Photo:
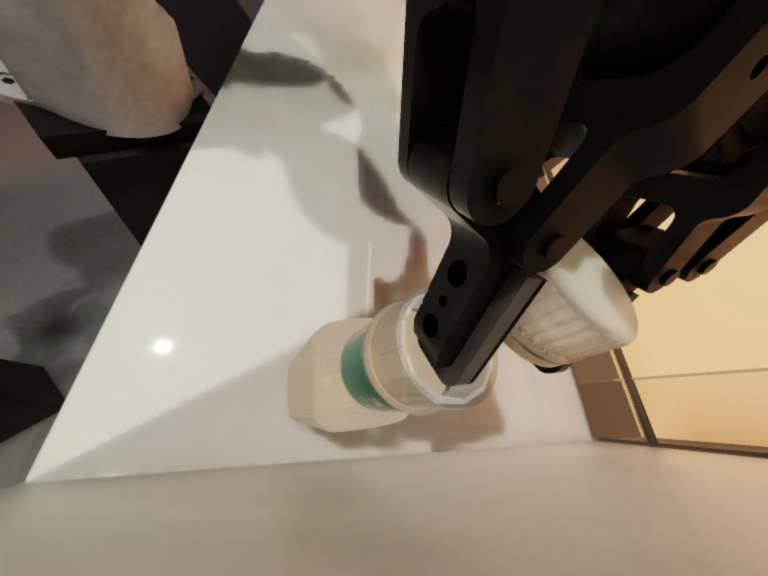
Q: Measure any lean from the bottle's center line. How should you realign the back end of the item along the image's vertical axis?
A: Tilt it down
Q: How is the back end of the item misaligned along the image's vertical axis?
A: Tilted up
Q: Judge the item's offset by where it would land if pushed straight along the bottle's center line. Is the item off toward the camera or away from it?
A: away
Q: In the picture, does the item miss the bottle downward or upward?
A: It misses upward in the picture.
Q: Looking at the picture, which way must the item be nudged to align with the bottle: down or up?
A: Down
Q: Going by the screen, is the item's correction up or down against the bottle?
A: The correction is down on the screen.
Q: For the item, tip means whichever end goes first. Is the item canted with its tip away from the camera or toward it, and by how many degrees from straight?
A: Tip toward the camera, 4°
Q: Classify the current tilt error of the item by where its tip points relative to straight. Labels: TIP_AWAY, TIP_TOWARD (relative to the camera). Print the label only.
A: TIP_TOWARD
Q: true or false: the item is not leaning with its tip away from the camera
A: true
